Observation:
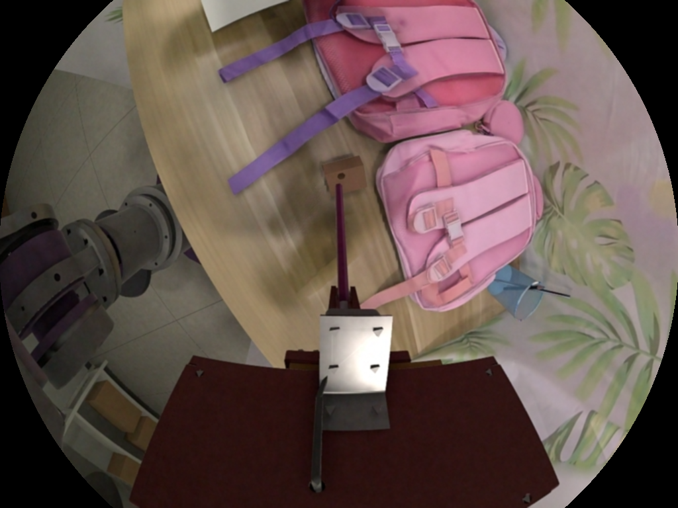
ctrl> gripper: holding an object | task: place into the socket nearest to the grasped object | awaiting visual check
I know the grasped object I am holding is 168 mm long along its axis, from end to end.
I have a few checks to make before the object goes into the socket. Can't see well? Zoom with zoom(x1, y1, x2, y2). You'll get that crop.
zoom(300, 130, 400, 230)
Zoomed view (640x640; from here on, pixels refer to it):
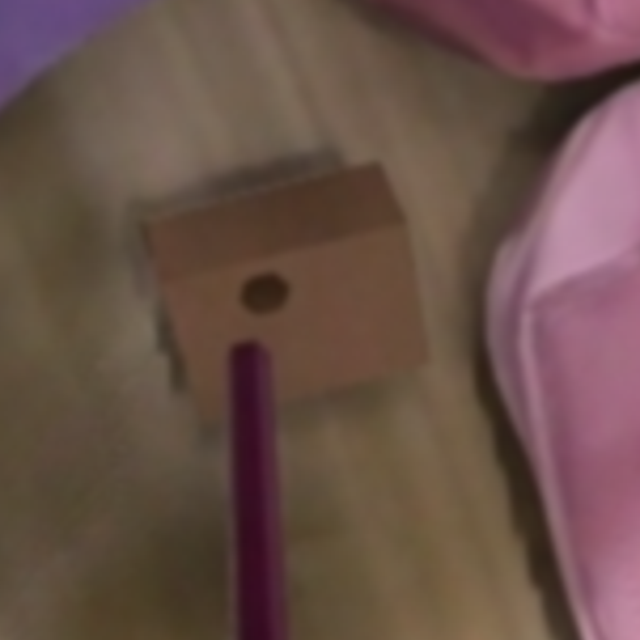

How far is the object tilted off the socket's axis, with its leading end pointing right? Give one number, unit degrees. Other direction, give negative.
6.7

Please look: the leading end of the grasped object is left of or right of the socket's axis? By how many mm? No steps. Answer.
left, 6.2 mm

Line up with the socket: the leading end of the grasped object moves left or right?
right

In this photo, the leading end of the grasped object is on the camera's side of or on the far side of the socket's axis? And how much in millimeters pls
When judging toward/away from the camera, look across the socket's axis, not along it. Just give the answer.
camera's side, 6.2 mm

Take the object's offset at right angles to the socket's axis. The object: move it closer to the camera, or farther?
Farther

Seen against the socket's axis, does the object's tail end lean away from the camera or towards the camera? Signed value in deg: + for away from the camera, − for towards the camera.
-6.1
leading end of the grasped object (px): (247, 356)
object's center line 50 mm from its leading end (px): (256, 538)
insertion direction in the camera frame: [-0.16, -0.81, 0.56]
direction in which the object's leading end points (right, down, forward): [-0.03, -0.77, 0.63]
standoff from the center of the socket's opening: 24.8 mm
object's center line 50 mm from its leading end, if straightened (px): (300, 553)
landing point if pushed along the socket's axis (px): (226, 278)
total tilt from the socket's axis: 9.1°
